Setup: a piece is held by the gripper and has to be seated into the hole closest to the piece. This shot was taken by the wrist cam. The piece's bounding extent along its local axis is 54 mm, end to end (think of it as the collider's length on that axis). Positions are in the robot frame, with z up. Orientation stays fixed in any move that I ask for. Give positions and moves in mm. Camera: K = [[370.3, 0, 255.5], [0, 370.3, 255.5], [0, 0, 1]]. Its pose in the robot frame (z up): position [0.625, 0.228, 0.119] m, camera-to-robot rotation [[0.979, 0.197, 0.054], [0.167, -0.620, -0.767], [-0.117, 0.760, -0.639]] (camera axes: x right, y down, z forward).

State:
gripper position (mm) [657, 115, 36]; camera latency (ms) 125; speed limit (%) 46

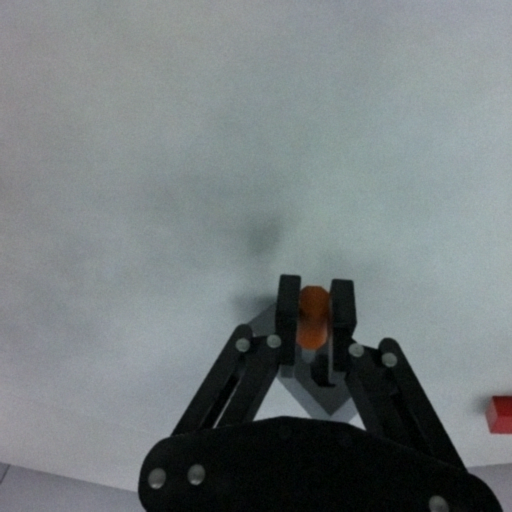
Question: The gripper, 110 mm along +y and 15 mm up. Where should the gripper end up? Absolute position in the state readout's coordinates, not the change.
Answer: [657, 225, 51]
